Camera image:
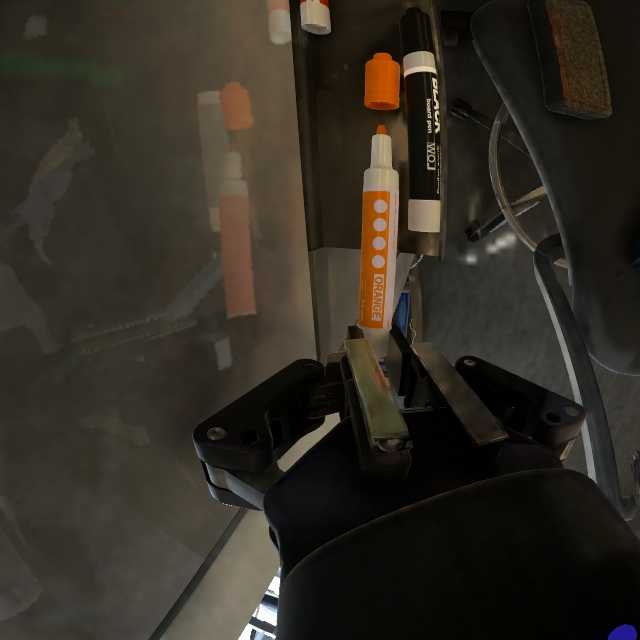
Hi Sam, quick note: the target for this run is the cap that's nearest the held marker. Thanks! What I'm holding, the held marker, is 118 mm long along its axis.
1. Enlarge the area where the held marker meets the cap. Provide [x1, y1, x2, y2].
[340, 80, 470, 210]
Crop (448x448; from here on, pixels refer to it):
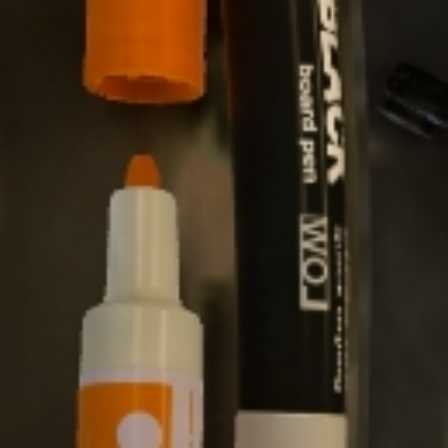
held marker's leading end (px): (143, 156)
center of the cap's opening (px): (143, 89)
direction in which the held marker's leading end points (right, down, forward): [0.03, -0.97, -0.24]
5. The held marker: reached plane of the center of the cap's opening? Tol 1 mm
no
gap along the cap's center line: 12 mm
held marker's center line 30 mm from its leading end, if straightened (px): (133, 355)
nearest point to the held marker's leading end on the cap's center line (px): (141, 165)
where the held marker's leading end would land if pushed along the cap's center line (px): (145, 78)
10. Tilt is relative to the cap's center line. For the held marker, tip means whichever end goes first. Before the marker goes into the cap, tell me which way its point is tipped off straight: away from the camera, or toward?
Away
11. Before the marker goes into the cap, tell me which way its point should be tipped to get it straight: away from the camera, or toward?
Toward
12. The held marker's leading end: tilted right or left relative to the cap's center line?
left
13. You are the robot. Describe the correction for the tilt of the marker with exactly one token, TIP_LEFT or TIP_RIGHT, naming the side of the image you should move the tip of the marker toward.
TIP_RIGHT
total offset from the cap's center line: 7 mm
